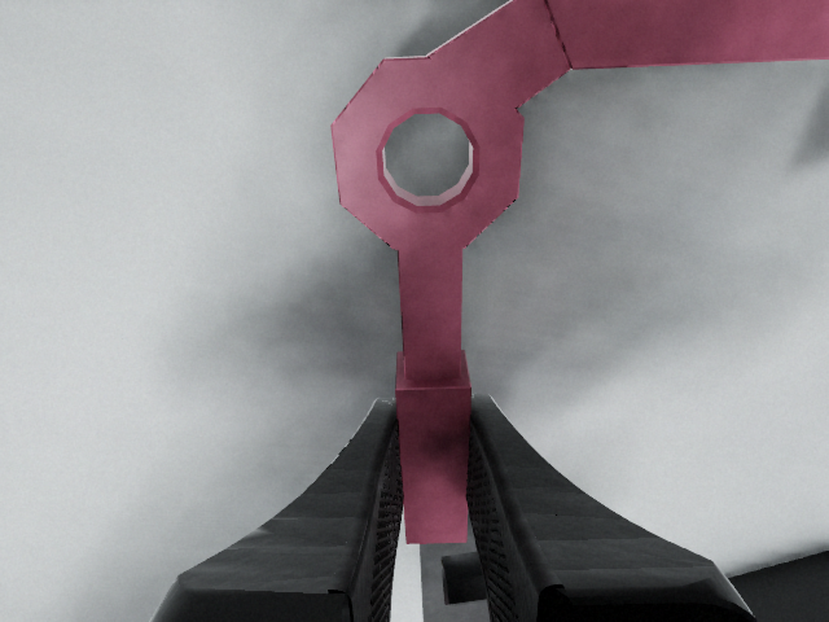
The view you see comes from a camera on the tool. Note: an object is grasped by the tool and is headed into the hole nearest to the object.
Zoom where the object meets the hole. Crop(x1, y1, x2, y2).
crop(240, 242, 620, 622)
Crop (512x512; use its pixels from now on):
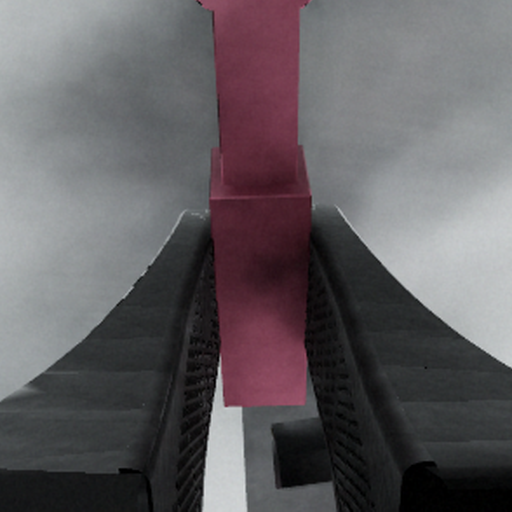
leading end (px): [263, 375]
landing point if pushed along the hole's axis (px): [282, 451]
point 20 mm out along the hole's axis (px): [297, 395]
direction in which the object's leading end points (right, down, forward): [0.04, 0.87, 0.50]
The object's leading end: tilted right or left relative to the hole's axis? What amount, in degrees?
left, 8.5°
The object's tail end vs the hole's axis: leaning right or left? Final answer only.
right
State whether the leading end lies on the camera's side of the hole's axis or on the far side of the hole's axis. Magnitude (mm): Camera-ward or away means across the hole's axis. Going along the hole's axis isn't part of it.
far side, 1 mm
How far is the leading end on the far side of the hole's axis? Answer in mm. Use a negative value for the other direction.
1
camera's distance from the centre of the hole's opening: 16.4 cm
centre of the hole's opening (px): [309, 449]
